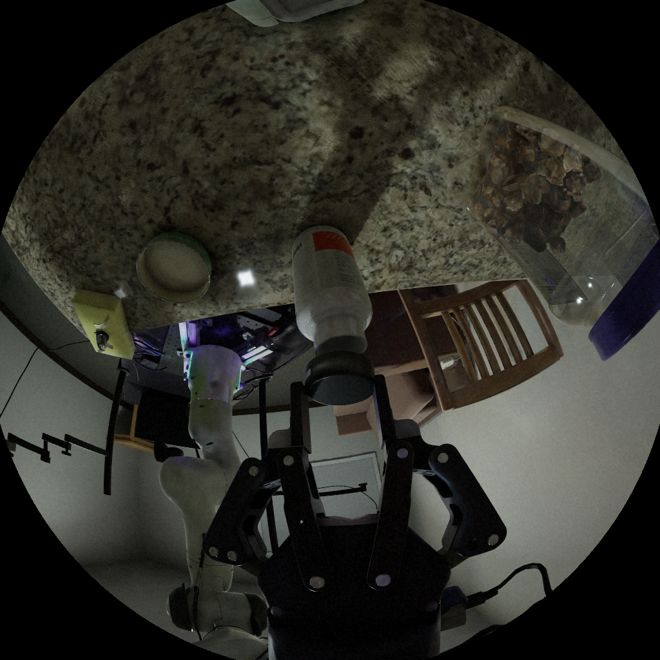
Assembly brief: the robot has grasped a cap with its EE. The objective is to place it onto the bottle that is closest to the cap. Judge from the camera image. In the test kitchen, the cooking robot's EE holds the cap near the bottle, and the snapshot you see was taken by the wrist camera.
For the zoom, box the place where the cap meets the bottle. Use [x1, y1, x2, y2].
[290, 300, 390, 400]
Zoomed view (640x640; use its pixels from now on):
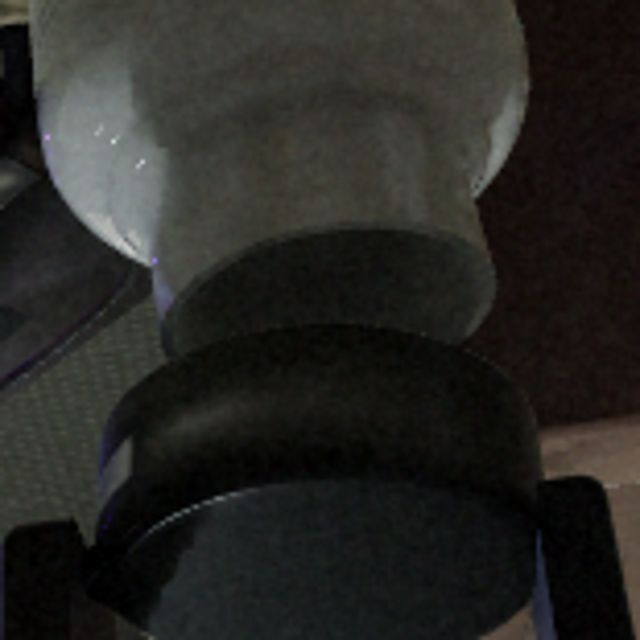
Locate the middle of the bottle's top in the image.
(330, 318)
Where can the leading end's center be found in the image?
(319, 453)
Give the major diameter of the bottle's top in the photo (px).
341
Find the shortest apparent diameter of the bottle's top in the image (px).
171
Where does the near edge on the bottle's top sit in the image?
(313, 225)
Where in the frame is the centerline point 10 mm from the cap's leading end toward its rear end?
(323, 547)
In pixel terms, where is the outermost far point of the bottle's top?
(343, 395)
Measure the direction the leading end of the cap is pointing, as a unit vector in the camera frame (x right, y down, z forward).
[-0.01, -0.73, 0.68]
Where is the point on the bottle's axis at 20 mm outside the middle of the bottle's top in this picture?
(369, 513)
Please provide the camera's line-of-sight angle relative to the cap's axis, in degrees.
57
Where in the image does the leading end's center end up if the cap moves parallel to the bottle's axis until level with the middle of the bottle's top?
(300, 350)
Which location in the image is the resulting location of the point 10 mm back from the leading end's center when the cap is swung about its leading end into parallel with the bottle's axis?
(338, 551)
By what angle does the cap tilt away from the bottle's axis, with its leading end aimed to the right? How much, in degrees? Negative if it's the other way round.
7
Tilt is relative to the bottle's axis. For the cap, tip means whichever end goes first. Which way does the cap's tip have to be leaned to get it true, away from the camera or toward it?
Toward
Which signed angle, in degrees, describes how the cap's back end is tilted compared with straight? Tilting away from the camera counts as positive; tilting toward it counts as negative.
-8°
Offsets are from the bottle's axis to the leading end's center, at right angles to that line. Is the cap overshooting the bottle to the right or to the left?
left
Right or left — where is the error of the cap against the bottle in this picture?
Left
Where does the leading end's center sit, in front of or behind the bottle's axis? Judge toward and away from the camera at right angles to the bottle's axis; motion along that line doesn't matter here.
behind
